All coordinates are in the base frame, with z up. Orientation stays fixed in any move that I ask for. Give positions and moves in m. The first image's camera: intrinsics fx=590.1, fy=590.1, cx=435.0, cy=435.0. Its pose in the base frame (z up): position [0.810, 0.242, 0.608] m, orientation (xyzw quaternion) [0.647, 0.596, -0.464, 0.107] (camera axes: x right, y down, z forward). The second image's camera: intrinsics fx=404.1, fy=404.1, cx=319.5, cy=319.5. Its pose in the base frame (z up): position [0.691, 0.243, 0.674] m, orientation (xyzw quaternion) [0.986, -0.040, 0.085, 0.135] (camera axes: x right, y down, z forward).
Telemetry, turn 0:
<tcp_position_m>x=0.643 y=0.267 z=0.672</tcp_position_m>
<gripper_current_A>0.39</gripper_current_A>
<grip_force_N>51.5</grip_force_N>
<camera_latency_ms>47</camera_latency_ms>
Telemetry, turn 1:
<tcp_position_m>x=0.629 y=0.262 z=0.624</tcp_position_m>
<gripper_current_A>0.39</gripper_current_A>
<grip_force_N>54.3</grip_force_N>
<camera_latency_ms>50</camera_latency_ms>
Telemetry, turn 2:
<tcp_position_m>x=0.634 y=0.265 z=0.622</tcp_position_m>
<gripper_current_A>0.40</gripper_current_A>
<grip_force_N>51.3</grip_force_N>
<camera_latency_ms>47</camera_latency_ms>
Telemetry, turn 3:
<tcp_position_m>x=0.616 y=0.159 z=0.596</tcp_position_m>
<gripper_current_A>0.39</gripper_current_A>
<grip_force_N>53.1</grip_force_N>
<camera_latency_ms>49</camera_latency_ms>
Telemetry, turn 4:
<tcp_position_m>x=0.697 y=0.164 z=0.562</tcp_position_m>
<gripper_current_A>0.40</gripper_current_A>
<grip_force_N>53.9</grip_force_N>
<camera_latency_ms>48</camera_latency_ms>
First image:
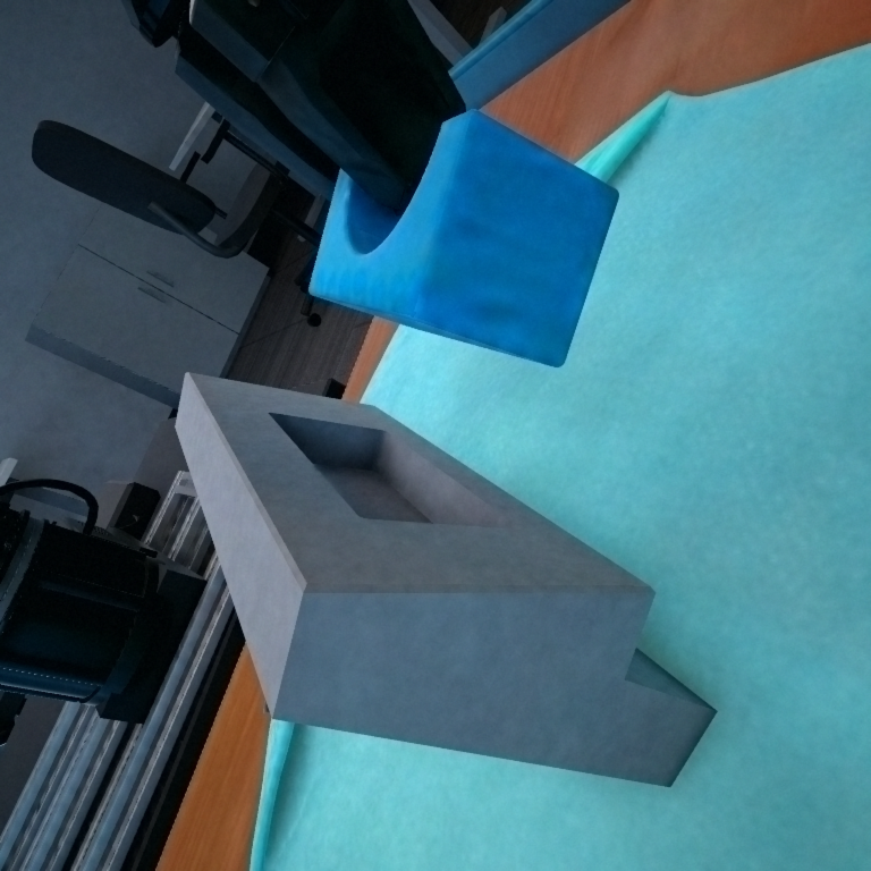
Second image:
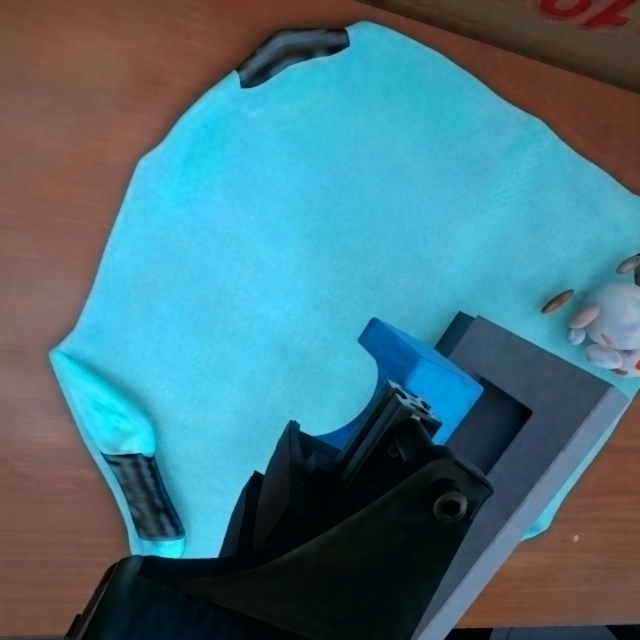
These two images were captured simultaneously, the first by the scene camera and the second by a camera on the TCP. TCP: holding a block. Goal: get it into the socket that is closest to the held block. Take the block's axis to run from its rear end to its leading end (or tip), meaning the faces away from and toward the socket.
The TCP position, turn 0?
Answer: x=0.643 y=0.267 z=0.672
